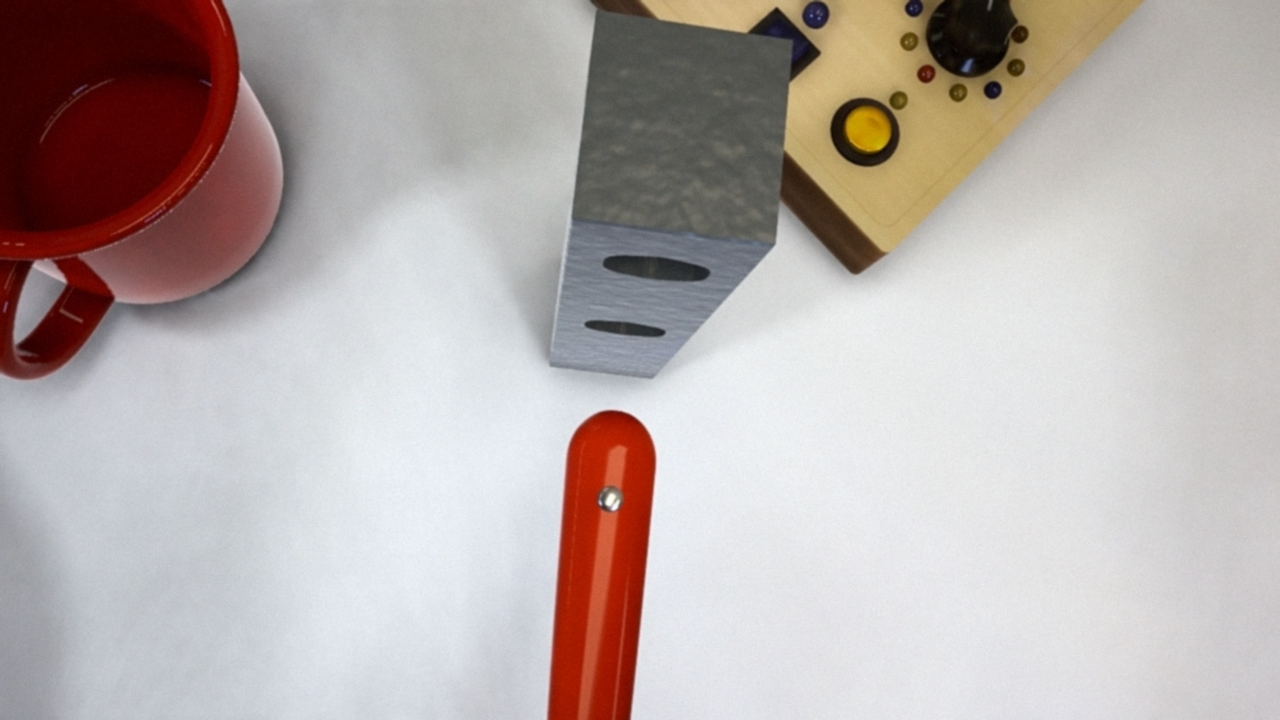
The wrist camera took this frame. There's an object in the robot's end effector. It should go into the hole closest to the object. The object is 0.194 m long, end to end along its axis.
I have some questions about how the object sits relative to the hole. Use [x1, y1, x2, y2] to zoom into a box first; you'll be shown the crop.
[370, 130, 960, 720]
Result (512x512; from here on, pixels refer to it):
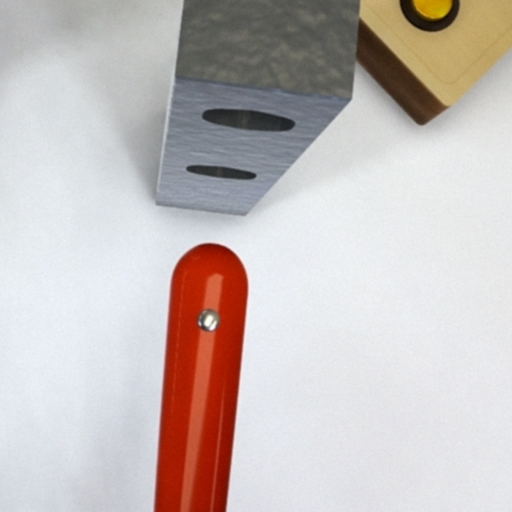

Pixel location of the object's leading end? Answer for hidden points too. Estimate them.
(212, 243)

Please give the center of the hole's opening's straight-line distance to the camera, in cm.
18.9 cm

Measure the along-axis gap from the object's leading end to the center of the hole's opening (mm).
26.2

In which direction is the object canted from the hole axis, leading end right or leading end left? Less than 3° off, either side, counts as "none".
none

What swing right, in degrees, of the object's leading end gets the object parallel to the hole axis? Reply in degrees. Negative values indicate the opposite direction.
1

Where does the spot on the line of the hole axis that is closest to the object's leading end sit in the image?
(236, 239)

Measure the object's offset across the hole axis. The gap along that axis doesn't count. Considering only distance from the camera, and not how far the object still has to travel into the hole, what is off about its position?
It is too far from the camera

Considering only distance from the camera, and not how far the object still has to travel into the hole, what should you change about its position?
Move it closer to the camera

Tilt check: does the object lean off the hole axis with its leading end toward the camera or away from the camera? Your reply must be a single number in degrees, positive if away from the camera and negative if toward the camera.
0

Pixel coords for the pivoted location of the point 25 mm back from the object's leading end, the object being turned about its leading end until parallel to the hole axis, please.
(200, 355)

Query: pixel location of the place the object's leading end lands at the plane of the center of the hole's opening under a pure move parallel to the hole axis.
(225, 131)

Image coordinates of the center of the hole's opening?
(248, 120)

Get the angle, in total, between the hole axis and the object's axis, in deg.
1
